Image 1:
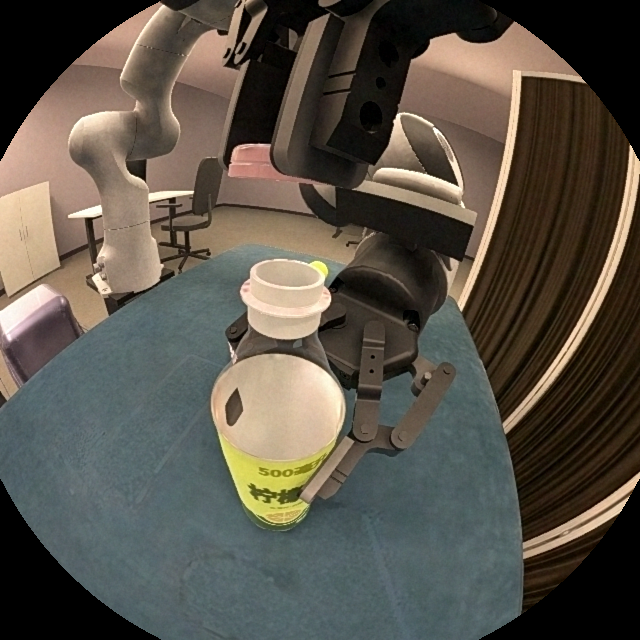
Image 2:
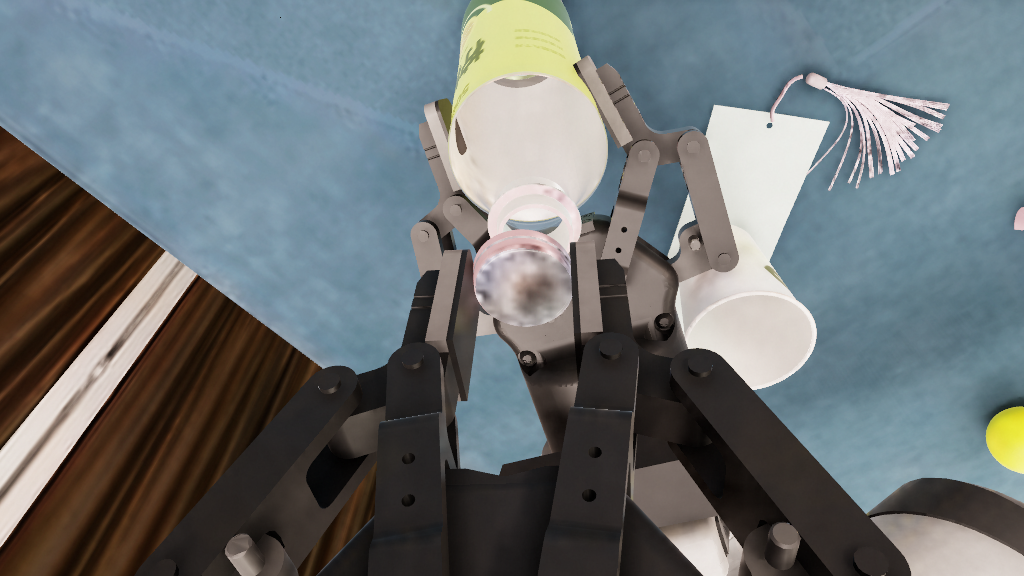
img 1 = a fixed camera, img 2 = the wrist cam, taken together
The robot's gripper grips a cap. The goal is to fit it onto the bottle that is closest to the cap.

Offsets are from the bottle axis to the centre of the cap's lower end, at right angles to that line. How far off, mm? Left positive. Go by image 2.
3 mm

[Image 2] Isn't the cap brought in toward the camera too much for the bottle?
Yes

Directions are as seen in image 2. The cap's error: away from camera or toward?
Toward the camera.

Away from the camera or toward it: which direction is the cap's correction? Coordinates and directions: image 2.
Away from the camera.
